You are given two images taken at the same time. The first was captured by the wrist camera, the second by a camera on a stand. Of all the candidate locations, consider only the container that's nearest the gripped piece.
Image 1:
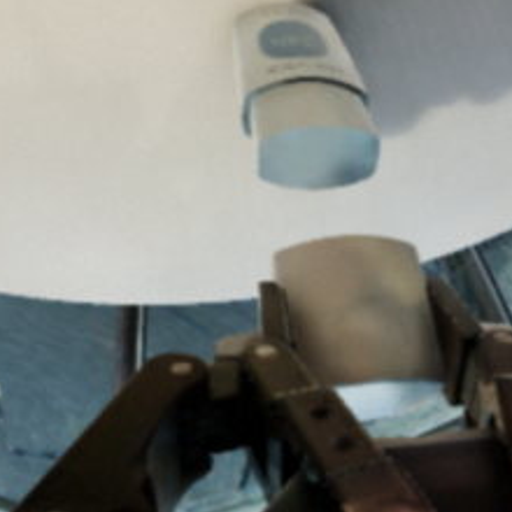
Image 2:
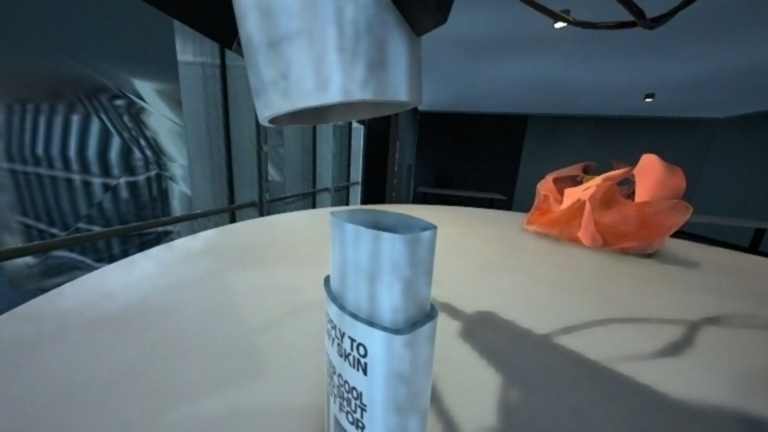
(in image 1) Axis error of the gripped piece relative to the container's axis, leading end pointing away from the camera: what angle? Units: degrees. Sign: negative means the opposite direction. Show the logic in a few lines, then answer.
Leading end at (343, 264)
30 mm back along its center line: (357, 352)
If it were straight, that would be at (362, 343)
The difference has a component of 8.3 px away from the camera
At about 1.98 px/mm, that's 8.3 / 1.98 = 4.2 mm
Its tail end leans asin(4.2 / 30) = 8° that way, so its leading end points towards the camera
=> -8

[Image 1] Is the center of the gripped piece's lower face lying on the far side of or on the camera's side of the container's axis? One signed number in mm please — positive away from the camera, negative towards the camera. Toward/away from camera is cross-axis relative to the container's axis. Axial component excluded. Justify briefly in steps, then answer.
Image 1: leading end at (343, 264), container at (319, 159)
Image 2: leading end at (332, 118), container at (378, 217)
Let g be the gap along the axis, d the offset away from image 1's camera, and s the offset to the right in image 1
s ≈ -1.1 mm
In image 1 it looks 32.7 mm out along the axis: 0.61 g + 0.79 d = 32.7
In image 2 it looks 23.2 mm out along the axis: 0.98 g - 0.18 d - 0.12 s = 23.2
Solving: g = 27.3 mm, d = 20.3 mm
=> 20.3

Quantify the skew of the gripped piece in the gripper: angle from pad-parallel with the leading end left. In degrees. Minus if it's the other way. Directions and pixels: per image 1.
1

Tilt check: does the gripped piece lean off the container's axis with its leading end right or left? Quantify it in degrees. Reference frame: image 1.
4° right
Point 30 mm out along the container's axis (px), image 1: (336, 223)
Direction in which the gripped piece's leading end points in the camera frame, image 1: [-0.03, -0.79, 0.61]
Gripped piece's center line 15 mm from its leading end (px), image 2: (321, 45)
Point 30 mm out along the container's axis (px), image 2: (381, 120)
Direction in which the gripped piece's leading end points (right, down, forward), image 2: [0.09, 0.95, 0.29]
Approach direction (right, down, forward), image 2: [-0.04, 0.98, 0.21]
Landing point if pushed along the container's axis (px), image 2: (332, 229)
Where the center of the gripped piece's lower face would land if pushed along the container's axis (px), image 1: (328, 205)

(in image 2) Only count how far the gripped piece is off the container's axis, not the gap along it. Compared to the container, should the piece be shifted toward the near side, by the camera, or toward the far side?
Toward the far side, 15.3 mm.

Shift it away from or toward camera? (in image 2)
Away

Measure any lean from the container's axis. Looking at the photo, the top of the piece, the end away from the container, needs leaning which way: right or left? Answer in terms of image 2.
right
